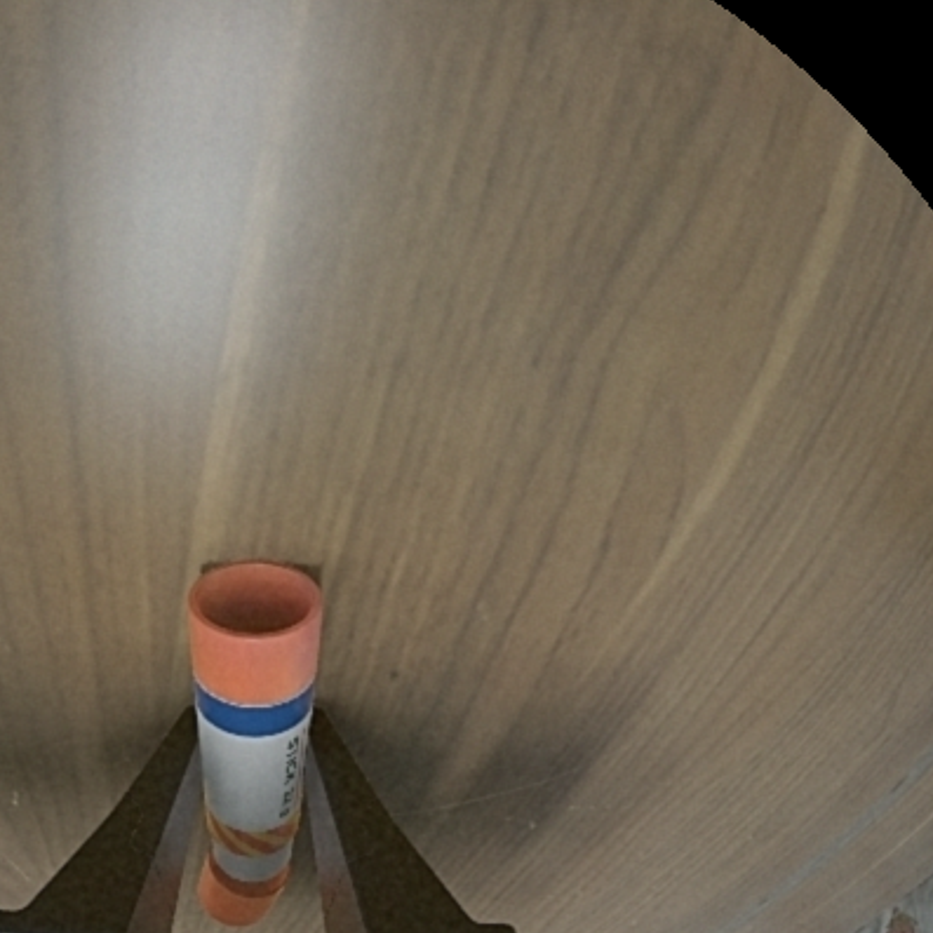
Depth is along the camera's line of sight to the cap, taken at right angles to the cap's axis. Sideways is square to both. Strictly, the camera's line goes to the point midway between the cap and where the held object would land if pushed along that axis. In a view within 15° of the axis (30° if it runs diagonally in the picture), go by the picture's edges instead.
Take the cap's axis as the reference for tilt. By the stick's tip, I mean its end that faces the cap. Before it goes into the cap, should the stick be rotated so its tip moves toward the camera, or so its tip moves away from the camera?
It should be rotated so its tip moves toward the camera.

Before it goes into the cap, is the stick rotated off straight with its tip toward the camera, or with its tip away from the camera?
It's rotated with its tip away from the camera.

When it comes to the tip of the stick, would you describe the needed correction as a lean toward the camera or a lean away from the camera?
Toward

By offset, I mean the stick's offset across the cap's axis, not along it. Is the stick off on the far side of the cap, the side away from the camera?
Yes

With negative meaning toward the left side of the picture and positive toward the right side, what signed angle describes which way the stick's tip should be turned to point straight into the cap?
-11.0°

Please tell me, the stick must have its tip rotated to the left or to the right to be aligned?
To the left.
